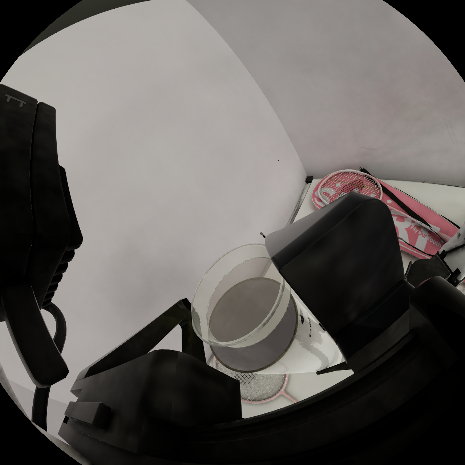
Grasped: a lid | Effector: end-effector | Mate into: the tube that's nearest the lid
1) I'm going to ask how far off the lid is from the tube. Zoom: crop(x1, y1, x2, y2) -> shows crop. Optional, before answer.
crop(120, 160, 360, 400)
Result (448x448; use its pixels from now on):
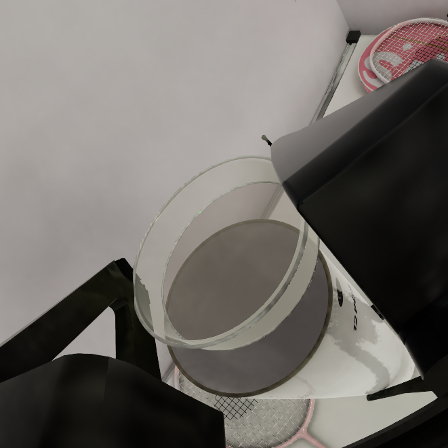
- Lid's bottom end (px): [232, 259]
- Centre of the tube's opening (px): [238, 303]
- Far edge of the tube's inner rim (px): [183, 267]
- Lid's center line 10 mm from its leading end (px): [213, 246]
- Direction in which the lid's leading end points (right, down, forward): [0.61, 0.63, 0.49]
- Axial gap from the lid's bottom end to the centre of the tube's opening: 10.8 mm
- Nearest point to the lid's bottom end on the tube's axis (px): [221, 294]

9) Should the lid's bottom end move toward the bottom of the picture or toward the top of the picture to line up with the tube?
Down

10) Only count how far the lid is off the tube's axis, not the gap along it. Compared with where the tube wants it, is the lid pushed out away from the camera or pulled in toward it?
Pushed out

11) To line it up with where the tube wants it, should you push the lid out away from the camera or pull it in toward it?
Pull in

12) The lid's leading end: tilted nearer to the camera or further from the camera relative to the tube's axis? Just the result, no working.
Nearer

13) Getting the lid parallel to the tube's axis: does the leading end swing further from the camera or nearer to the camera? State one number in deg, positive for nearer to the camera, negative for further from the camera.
-6
